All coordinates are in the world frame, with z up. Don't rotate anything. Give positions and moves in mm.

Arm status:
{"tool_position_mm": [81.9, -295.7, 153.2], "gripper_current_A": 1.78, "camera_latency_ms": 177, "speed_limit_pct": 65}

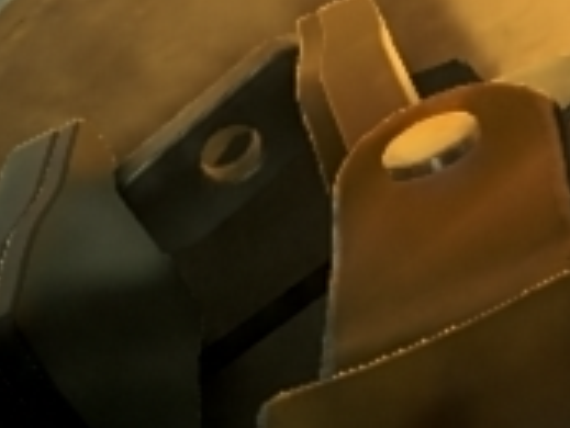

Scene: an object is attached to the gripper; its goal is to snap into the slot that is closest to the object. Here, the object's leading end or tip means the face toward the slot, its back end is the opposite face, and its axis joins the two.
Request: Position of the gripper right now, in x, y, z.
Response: [81.9, -295.7, 153.2]
